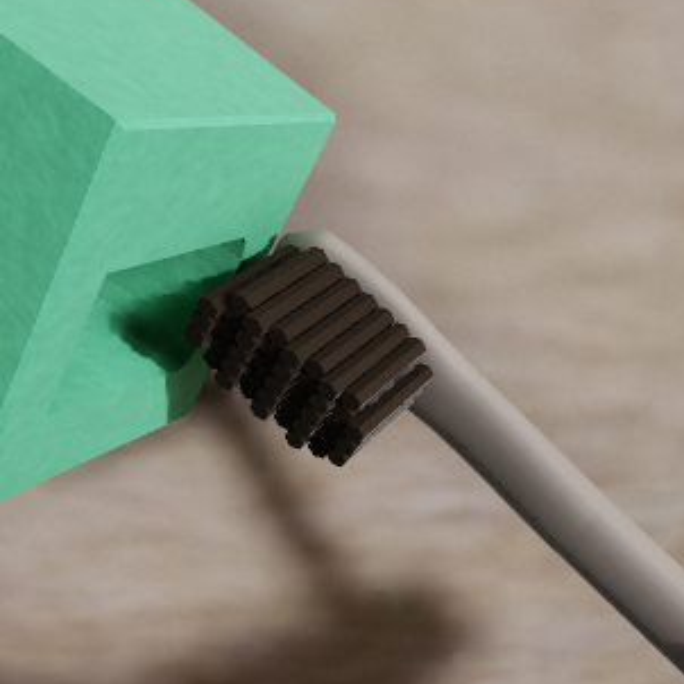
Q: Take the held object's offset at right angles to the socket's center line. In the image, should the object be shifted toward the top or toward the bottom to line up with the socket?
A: Toward the bottom
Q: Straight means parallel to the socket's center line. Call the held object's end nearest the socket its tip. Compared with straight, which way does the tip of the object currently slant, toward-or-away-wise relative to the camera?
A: Toward the camera
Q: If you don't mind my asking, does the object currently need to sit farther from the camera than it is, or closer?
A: closer
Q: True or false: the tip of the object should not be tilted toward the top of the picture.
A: True
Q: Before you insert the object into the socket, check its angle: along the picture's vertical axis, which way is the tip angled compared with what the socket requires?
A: Up
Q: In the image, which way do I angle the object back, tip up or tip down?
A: Tip down
